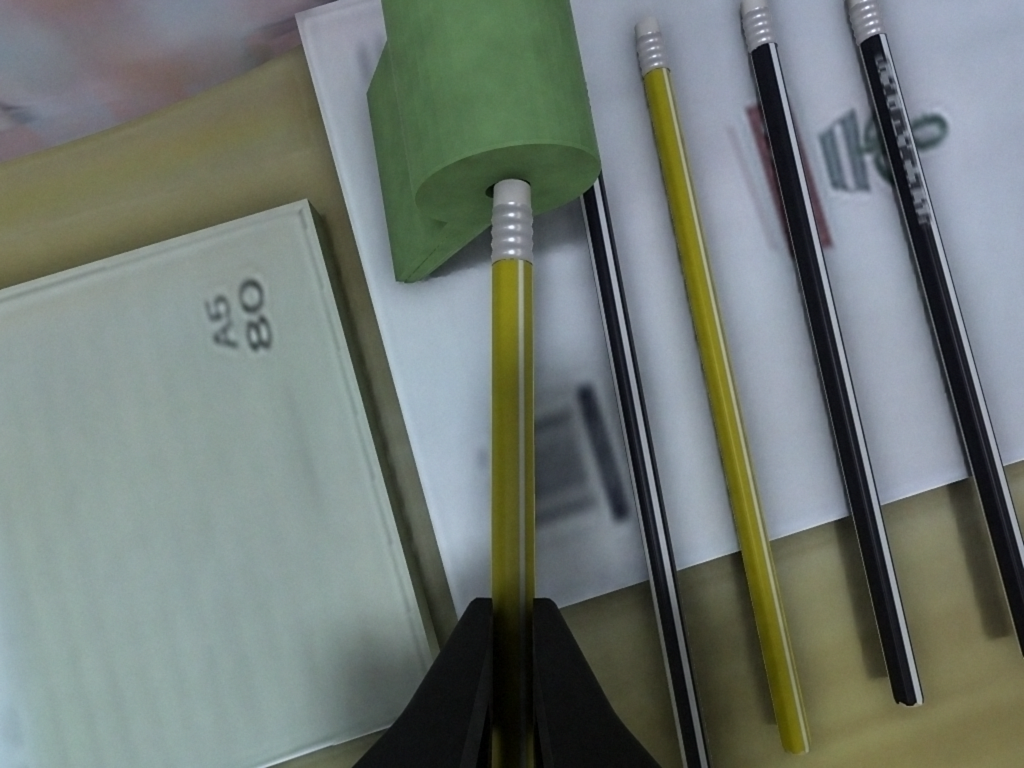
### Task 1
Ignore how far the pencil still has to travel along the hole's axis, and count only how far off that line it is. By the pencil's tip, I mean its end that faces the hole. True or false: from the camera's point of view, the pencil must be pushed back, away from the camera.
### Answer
True
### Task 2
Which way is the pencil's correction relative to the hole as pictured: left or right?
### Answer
Left
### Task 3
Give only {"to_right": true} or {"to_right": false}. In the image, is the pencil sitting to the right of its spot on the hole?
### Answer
{"to_right": true}
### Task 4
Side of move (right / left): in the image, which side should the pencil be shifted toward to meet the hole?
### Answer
Left
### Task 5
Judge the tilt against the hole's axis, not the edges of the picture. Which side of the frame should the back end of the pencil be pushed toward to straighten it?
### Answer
Right
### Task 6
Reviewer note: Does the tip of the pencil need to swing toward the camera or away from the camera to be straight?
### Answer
The tip needs to swing 4° toward the camera.
